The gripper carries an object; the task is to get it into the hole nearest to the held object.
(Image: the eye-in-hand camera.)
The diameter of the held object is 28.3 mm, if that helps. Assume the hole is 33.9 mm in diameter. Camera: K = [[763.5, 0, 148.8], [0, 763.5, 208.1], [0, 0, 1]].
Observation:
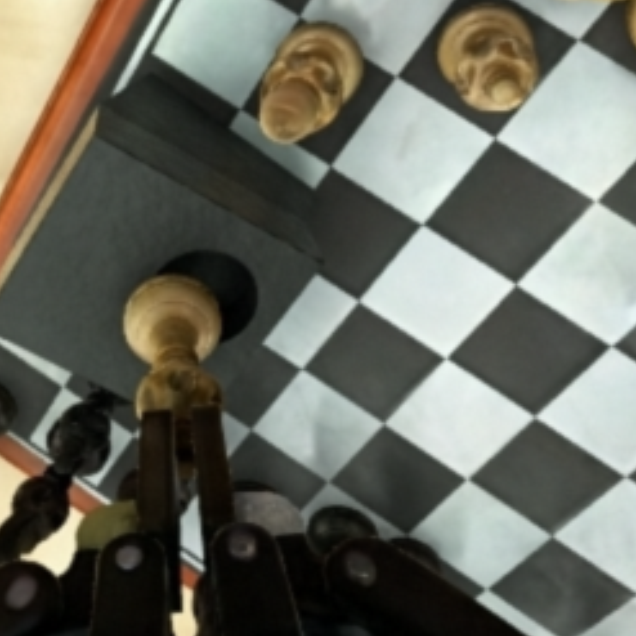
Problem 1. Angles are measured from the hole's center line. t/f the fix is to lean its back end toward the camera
false
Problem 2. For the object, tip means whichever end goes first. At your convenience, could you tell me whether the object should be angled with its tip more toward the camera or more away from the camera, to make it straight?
Toward
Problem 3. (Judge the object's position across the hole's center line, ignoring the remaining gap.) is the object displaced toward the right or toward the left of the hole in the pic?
toward the left
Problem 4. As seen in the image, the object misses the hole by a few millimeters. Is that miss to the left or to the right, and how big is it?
To the left, 10 mm
